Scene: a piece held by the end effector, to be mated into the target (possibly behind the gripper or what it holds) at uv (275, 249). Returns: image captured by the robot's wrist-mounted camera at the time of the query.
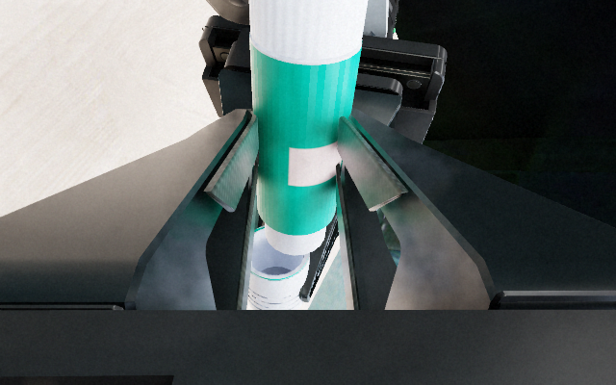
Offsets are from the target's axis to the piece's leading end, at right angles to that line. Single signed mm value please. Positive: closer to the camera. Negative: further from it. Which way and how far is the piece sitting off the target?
2.6

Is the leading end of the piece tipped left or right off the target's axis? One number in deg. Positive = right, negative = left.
-0.3

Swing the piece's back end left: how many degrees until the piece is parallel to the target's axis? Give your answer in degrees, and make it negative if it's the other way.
0.3

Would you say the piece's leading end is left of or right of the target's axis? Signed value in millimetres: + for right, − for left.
6.6

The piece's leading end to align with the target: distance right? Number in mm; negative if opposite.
-6.6
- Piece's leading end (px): (295, 230)
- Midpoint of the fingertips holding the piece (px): (298, 136)
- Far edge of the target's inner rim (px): (276, 226)
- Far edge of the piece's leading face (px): (295, 207)
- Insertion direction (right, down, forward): [-0.05, 0.68, 0.73]
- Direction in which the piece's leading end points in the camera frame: [-0.06, 0.70, 0.72]
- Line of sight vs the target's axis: 35.2°
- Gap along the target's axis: 14.8 mm
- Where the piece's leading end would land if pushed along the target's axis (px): (293, 256)
